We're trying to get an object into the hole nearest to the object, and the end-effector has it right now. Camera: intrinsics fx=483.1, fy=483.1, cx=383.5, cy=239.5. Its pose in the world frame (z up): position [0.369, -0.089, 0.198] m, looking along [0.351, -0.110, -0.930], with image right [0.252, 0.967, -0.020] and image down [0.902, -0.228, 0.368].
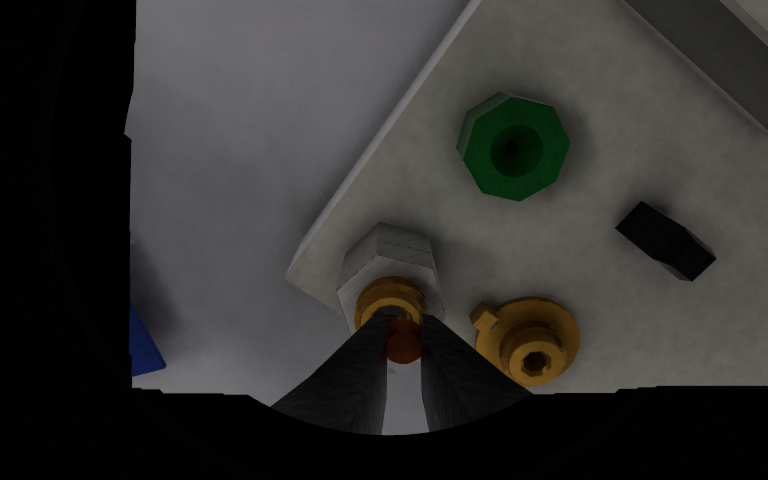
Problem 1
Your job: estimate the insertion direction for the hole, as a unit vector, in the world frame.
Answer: [0.00, 0.00, -1.00]
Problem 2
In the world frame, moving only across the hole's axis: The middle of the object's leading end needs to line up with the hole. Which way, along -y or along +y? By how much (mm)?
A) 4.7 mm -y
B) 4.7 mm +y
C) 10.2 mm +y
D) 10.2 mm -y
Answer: A
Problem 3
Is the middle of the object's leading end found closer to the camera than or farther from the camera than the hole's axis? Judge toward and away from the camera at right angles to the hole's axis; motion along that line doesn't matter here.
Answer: Closer
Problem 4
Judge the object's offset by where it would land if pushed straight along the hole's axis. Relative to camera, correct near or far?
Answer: Far
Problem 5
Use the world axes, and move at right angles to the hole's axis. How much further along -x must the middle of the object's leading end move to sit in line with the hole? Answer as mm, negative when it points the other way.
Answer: -4.7
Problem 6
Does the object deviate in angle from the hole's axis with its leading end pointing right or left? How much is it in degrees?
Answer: Left, 1°
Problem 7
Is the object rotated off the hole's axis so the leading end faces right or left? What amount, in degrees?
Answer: Left, 1°
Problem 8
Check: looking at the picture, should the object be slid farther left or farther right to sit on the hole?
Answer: Farther left
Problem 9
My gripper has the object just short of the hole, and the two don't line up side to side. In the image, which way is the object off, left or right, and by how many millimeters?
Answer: Right, 3.5 mm
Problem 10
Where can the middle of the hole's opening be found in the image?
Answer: (391, 325)
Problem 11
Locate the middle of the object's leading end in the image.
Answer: (402, 334)
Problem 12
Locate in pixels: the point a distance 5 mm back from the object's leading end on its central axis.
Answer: (403, 344)
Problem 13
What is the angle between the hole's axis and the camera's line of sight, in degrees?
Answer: 32°
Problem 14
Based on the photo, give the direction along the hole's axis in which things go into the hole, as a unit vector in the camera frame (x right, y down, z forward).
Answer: [0.02, -0.37, 0.93]
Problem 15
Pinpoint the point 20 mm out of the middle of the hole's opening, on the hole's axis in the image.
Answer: (390, 363)
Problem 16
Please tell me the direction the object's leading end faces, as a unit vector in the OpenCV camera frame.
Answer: [0.01, -0.35, 0.94]
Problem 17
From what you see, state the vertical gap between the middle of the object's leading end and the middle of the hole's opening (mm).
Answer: 14.5 mm
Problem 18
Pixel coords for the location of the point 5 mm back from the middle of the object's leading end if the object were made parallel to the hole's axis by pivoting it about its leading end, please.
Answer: (403, 344)
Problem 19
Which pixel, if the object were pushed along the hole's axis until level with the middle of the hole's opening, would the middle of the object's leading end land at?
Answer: (402, 309)
